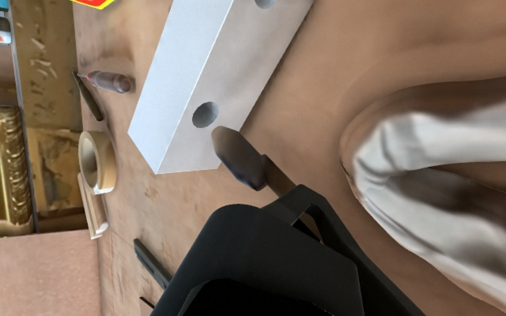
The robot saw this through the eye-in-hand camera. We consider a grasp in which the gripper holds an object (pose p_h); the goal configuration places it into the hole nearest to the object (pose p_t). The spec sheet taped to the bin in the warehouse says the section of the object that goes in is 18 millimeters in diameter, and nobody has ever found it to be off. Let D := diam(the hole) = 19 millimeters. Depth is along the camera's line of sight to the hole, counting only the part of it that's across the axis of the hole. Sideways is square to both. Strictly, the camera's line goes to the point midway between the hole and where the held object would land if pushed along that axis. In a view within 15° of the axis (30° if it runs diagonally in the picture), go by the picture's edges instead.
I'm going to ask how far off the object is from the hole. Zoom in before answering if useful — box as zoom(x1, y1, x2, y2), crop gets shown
zoom(140, 50, 310, 220)
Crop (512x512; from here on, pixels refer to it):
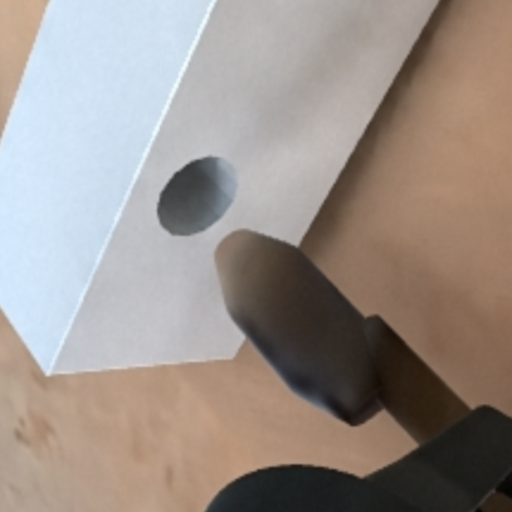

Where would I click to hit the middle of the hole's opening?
[198, 197]

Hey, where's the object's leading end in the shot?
[233, 247]

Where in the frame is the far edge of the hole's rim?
[219, 219]

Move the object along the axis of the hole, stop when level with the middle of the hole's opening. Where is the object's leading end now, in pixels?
[184, 196]

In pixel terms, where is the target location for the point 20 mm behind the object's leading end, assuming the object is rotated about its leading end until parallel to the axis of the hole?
[297, 315]

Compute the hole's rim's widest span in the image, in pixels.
93

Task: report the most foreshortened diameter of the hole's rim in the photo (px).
63

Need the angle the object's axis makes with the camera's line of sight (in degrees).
55

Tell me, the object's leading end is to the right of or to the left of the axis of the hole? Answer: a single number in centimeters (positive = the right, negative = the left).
-0.19

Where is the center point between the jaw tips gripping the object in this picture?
[494, 455]

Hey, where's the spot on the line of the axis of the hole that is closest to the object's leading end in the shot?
[247, 248]

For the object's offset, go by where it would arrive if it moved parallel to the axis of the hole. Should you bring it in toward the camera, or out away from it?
Out away from it

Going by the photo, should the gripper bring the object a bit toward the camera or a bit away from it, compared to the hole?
A bit away from the camera, 3.1 mm.

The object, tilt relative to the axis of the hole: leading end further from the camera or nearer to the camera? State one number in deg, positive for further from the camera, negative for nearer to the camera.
-2

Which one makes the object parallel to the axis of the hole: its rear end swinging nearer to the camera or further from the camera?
nearer

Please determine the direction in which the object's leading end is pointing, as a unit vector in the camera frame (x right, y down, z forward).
[-0.63, -0.66, 0.42]

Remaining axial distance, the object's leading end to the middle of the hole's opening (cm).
1.74 cm

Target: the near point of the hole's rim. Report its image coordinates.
[175, 172]

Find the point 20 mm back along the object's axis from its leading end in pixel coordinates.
[297, 317]
